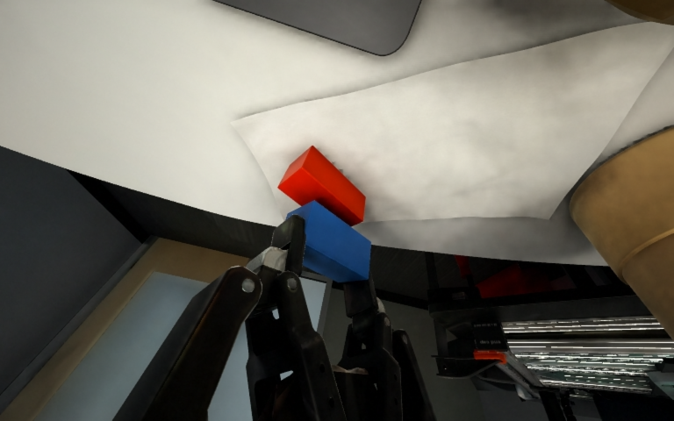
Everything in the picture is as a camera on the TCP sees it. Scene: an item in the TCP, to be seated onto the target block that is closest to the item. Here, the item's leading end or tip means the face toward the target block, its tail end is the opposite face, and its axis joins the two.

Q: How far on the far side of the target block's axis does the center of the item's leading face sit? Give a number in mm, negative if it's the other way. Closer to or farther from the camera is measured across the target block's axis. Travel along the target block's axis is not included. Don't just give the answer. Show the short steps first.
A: Leading end at x=331, y=227, target block at x=321, y=205
Gap along the axis ≈ 8.1 mm
Pushed straight on, it lands at x=333, y=219
Its miss has a component of 10.1 px to the far side
Scale that way ≈ 0.91 px/mm
Offset = 10.1 / 0.91 = 11.1 mm
=> 11.1
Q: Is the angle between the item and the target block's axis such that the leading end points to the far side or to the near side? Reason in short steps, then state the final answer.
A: Leading end at x=331, y=227
20 mm back along its center line: x=326, y=253
If it were straight, that would be at x=325, y=251
The difference has a component of 2.0 px to the far side
At about 0.78 px/mm, that's 2.0 / 0.78 = 2.6 mm
Its tail end leans asin(2.6 / 20) = 7° that way, so its leading end points to the near side
=> near side
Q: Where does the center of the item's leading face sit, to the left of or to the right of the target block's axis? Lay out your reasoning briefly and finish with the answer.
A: Leading end at x=331, y=227, target block at x=321, y=205
Gap along the axis ≈ 8.1 mm
Pushed straight on, it lands at x=333, y=219
Its miss has a component of 14.8 px right
Scale that way ≈ 1.39 px/mm
Offset = 14.8 / 1.39 = 10.6 mm
=> right
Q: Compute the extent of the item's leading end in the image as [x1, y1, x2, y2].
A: [287, 199, 371, 248]
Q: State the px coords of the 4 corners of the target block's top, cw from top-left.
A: x=276, y=188, x=301, y=167, x=364, y=222, x=336, y=234
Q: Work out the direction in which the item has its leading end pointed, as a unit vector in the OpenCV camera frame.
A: [0.16, -0.81, 0.57]
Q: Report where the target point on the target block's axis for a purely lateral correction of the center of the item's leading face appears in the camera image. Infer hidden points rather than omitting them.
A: x=319, y=214
